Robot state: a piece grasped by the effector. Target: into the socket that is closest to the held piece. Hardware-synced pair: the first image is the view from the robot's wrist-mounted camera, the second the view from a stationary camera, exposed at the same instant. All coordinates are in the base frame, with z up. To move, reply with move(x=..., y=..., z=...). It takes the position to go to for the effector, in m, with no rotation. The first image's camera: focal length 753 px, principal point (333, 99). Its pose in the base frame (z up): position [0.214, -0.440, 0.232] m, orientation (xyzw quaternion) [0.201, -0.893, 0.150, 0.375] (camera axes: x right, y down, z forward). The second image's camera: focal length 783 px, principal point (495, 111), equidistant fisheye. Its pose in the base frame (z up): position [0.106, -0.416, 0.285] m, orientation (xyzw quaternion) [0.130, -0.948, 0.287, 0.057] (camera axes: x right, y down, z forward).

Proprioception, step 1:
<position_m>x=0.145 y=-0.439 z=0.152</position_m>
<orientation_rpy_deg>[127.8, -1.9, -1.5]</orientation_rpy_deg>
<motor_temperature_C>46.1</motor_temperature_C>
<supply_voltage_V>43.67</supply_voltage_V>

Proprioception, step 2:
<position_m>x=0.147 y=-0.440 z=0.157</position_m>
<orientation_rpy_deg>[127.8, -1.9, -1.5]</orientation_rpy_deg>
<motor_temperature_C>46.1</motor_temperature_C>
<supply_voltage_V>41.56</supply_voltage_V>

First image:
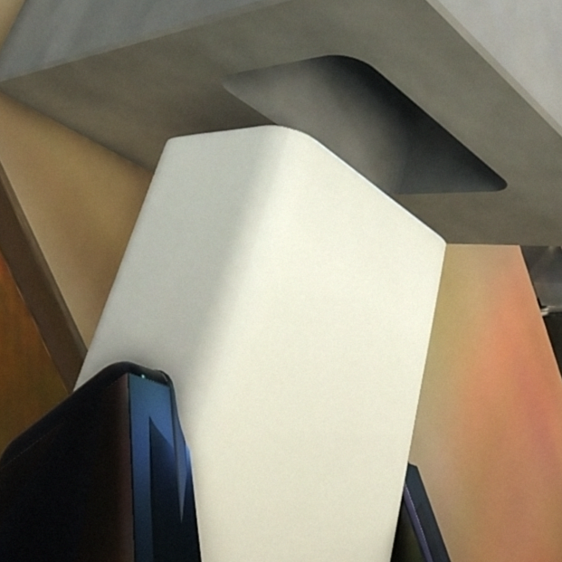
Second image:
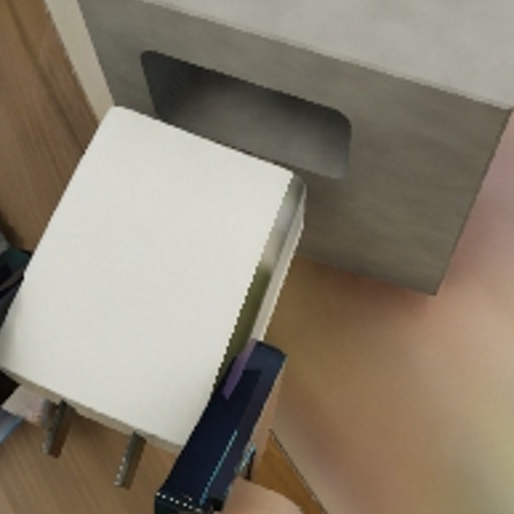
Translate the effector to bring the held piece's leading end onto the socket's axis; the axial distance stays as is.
move(x=0.143, y=-0.440, z=0.161)
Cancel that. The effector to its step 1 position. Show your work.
Now at x=0.147 y=-0.440 z=0.157
Move by x=-0.002 y=0.001 z=-0.005
x: 0.147 - 0.002 = 0.145
y: -0.440 + 0.001 = -0.439
z: 0.157 - 0.005 = 0.152
Answer: move(x=0.145, y=-0.439, z=0.152)
